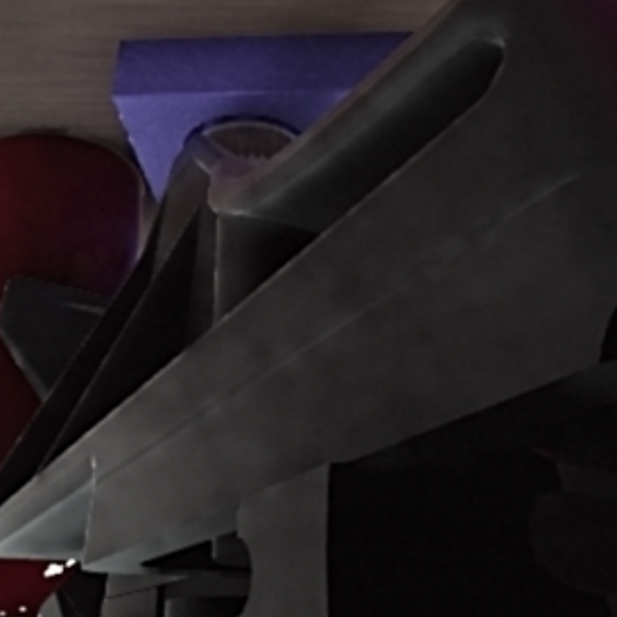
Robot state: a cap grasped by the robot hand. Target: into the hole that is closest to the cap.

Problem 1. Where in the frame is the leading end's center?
x=245, y=162
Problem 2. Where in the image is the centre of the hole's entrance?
x=246, y=149
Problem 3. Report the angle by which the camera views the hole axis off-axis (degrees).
58°
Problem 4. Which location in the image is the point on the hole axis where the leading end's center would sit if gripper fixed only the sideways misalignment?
x=245, y=163
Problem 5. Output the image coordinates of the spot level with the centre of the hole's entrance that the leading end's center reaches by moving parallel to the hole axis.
x=245, y=148
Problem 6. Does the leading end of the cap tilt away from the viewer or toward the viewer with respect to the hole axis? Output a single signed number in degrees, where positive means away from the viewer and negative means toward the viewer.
+8
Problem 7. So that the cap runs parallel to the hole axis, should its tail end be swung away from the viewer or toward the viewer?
away
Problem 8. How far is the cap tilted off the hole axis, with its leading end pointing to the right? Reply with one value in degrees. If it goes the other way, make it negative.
-1
